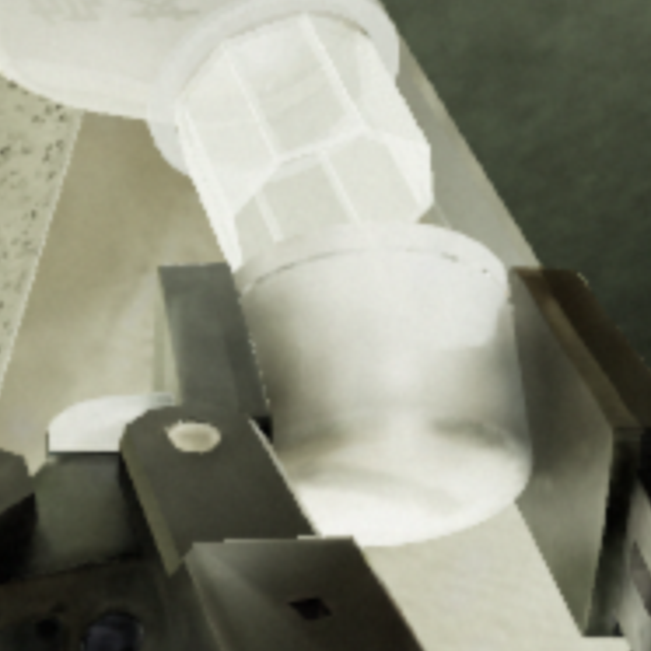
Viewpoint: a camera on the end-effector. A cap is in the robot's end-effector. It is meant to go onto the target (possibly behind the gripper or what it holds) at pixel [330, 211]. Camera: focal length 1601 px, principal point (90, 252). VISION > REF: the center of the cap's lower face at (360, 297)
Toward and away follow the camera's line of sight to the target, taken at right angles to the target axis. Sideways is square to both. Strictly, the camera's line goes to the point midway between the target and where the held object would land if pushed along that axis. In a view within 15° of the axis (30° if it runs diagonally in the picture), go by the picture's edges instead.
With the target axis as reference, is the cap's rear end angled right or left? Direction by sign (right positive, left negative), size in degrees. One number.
-18.0

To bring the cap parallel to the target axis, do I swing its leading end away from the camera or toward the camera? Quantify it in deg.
away, 2.7°

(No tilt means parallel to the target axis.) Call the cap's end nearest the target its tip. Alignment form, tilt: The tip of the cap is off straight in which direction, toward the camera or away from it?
The tip is off straight by 2.7° toward the camera.

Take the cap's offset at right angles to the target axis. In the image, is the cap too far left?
Yes

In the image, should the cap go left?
No

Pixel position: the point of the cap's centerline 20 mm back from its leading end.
(376, 471)

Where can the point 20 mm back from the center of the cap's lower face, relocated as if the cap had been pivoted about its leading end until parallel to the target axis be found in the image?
(435, 449)

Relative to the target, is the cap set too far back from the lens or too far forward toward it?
Too far forward toward the lens, 2.4 mm.

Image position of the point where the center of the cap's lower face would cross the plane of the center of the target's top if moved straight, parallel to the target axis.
(314, 205)

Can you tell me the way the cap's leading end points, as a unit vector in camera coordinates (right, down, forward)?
[0.01, -0.85, 0.52]

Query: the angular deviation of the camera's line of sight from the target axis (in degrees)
53.0°
